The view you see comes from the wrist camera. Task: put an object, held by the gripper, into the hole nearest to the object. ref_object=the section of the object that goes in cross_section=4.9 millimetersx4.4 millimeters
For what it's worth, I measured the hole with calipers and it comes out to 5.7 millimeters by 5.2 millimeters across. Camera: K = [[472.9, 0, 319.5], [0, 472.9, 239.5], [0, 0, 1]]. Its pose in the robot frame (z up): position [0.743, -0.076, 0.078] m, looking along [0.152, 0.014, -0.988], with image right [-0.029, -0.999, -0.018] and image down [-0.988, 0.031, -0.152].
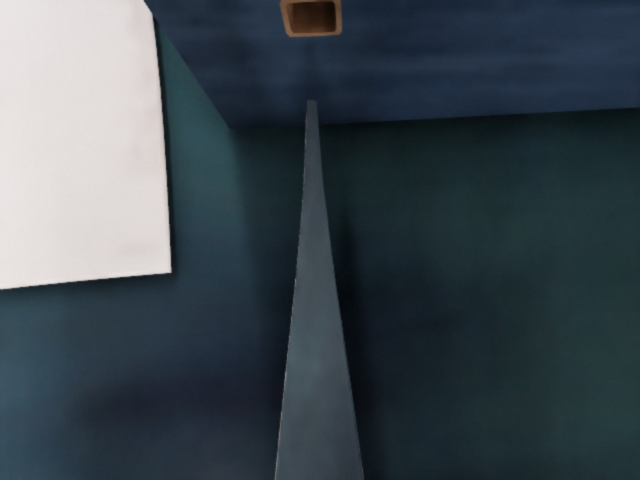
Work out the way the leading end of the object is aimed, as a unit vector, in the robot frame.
[1.00, -0.01, -0.09]
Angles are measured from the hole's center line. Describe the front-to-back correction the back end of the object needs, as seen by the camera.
Leaning away from the camera
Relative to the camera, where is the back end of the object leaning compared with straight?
Toward the camera
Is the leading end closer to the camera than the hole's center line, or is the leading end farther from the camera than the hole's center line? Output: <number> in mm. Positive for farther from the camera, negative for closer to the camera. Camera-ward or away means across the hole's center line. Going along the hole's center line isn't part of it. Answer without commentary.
0
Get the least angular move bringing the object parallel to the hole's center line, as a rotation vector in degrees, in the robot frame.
[0, -5, 0]
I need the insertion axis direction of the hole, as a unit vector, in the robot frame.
[1.00, 0.00, 0.00]
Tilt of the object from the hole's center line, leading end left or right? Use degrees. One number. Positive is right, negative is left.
0
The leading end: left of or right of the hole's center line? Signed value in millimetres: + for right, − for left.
0
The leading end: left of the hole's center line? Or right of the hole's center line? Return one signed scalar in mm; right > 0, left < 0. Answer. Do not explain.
0
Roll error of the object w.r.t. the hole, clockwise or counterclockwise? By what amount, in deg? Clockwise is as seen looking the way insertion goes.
Clockwise, 7 deg
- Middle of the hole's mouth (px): x=312, y=18
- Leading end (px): x=311, y=111
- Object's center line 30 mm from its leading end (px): x=316, y=407
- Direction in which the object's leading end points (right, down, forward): [-0.02, -0.97, 0.24]
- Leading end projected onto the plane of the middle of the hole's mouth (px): x=308, y=19
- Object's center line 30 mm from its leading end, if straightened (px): x=319, y=403
